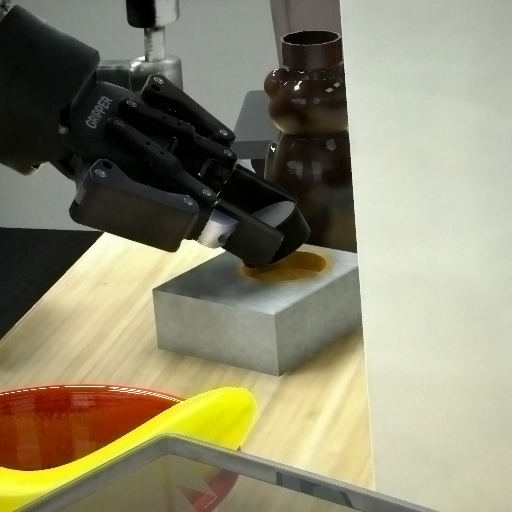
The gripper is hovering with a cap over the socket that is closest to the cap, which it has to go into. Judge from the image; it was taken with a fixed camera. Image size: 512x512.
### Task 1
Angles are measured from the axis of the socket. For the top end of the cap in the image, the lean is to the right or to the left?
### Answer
left
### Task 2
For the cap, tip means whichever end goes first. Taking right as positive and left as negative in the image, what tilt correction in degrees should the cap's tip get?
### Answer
-22.6°
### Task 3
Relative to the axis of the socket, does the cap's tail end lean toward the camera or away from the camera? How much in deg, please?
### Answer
Toward, 1.5 deg
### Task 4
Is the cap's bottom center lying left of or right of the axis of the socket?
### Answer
Left
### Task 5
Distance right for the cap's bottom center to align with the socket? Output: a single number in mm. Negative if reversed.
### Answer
3
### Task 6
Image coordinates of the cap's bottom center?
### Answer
(277, 247)
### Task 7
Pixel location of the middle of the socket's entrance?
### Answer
(284, 265)
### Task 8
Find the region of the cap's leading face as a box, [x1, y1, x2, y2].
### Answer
[243, 226, 310, 268]
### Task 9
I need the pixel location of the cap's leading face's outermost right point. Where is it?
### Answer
(310, 231)
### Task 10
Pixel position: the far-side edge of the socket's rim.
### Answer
(283, 251)
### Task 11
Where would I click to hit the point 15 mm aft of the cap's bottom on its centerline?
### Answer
(264, 223)
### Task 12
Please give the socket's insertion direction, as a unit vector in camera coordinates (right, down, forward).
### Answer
[0.07, 0.94, 0.34]
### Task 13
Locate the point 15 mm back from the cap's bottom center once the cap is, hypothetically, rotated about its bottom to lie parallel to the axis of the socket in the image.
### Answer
(275, 220)
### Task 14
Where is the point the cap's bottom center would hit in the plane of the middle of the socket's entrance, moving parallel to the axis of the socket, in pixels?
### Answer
(278, 266)
